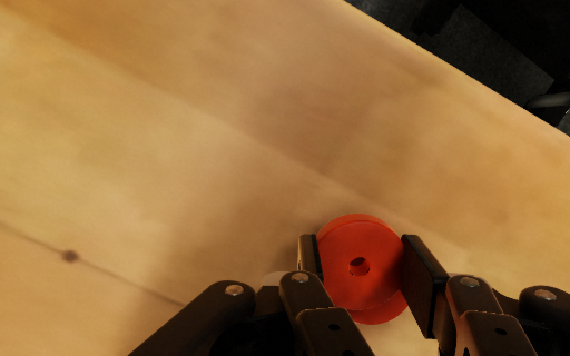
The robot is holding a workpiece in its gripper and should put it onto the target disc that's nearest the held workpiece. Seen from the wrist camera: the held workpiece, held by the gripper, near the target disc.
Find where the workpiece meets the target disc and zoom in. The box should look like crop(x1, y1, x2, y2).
crop(230, 106, 480, 356)
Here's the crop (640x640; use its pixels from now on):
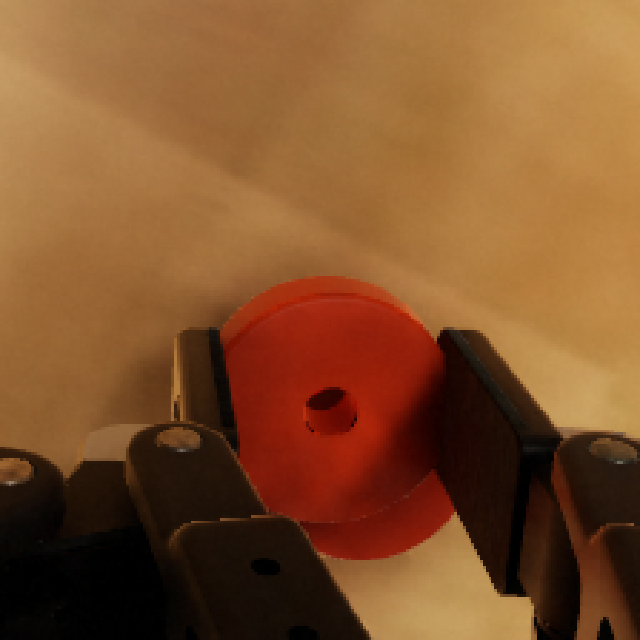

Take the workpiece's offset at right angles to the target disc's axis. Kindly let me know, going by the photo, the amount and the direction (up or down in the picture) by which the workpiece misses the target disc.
Up, 13.4 mm

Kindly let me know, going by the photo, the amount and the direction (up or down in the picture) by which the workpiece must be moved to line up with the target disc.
Down, 13.4 mm

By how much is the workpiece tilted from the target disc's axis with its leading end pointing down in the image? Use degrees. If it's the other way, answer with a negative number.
-6.7

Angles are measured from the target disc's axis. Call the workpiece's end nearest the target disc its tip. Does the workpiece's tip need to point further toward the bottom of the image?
Yes

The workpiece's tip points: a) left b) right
b
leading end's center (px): (320, 386)
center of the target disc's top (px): (370, 454)
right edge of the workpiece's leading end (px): (440, 388)
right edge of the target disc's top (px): (481, 450)
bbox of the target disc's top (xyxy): [259, 343, 479, 563]
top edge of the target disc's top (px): (373, 342)
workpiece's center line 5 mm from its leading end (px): (326, 400)
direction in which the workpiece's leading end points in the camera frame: [0.00, -0.24, 0.97]
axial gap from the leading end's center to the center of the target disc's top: 5.4 mm
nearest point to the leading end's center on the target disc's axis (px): (381, 467)
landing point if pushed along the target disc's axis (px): (311, 376)
